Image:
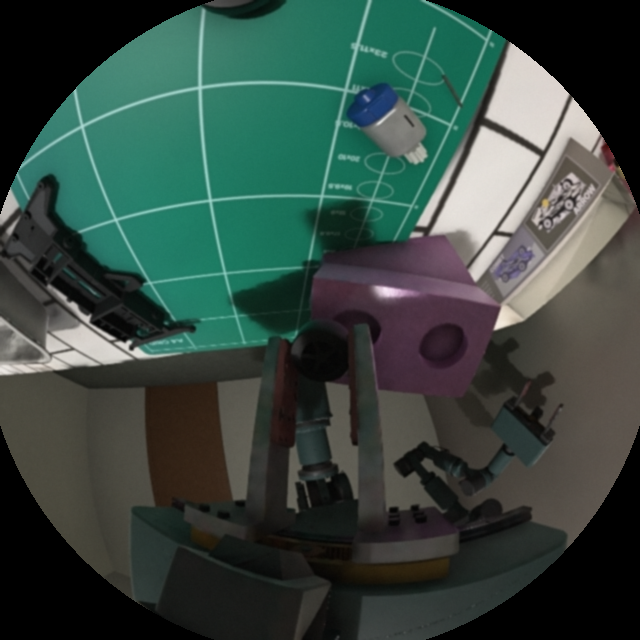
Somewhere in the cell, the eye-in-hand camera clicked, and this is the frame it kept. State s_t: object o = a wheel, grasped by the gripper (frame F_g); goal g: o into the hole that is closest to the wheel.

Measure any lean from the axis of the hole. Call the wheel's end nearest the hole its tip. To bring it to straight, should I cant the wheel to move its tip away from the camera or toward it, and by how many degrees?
Tip toward the camera, 4°
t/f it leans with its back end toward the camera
true
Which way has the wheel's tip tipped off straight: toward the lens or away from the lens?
Away from the lens, by 4°.
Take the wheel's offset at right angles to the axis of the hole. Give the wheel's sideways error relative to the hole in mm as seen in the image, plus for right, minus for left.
-11.7 mm
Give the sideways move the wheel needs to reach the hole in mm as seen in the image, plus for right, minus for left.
+11.7 mm
